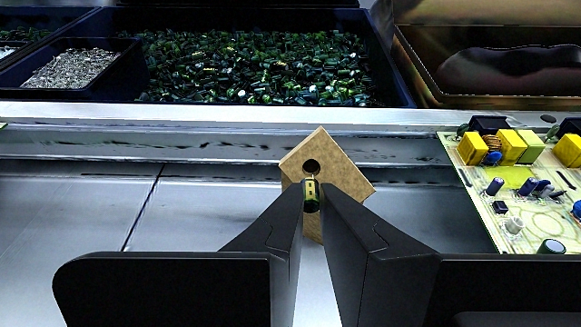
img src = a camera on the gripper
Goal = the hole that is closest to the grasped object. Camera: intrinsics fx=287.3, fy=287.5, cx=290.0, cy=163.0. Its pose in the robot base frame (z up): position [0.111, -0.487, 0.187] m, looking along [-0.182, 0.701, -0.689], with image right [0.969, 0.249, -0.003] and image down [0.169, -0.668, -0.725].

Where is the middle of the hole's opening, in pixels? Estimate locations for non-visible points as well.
(311, 168)
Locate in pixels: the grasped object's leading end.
(308, 177)
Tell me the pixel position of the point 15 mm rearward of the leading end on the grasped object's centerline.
(310, 202)
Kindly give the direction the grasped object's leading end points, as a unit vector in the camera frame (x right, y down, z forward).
[0.01, -0.61, 0.79]
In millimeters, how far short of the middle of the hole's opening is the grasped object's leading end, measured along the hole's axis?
Unclear from nearly end-on: probably 24 to 41 mm. A side view would settle it.
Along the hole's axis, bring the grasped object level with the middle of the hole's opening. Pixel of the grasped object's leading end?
(307, 163)
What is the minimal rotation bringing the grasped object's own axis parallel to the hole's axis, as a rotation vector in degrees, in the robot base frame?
[-25, -6, -2]
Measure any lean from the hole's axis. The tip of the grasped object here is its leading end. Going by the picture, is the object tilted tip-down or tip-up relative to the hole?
tip-up
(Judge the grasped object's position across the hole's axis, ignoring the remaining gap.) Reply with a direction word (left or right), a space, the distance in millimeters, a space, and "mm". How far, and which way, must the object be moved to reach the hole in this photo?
right 2.0 mm
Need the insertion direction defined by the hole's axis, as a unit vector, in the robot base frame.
[-0.17, 0.83, -0.53]
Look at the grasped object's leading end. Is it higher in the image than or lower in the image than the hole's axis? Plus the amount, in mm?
Higher, 2.5 mm
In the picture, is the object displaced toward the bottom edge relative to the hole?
No
